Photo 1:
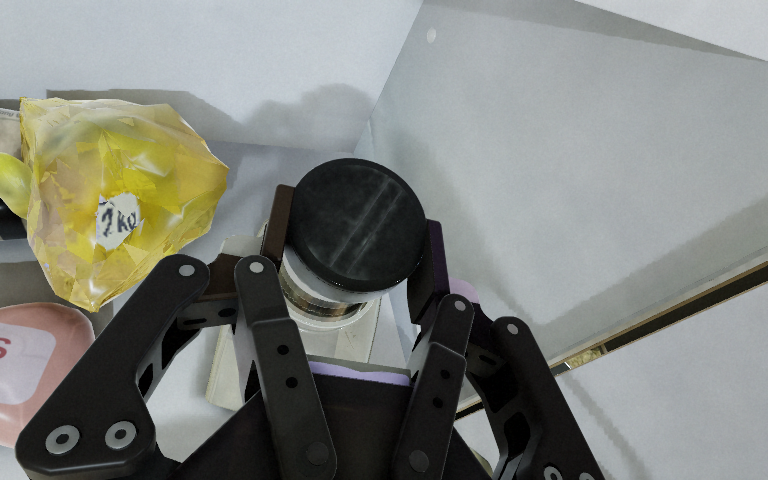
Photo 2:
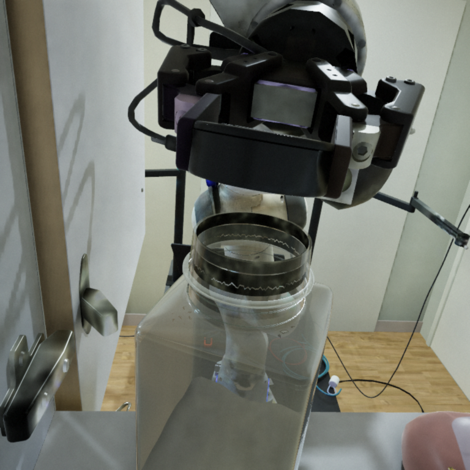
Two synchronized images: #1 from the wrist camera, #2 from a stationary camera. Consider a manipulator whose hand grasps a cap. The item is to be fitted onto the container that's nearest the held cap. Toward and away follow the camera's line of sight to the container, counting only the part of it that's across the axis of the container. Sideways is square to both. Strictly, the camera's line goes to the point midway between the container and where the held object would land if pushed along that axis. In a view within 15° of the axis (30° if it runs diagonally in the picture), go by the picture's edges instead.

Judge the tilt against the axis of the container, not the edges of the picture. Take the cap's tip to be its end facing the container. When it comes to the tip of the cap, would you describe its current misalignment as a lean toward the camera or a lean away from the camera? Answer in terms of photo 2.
Toward
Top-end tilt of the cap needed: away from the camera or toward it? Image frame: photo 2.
The top end needs tilting 12° toward the camera.
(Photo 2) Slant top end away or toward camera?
toward
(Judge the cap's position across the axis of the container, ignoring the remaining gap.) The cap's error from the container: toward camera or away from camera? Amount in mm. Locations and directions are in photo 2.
Away from camera, 3.8 mm.
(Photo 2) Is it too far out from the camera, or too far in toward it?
Too far out from the camera, 3.8 mm.
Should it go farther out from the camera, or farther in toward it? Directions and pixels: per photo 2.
Farther in toward the camera, 3.8 mm.
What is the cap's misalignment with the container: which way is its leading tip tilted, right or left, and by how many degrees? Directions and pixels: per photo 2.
Left, 4 degrees
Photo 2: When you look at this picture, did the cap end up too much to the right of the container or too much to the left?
left
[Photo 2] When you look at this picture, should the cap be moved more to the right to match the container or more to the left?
right
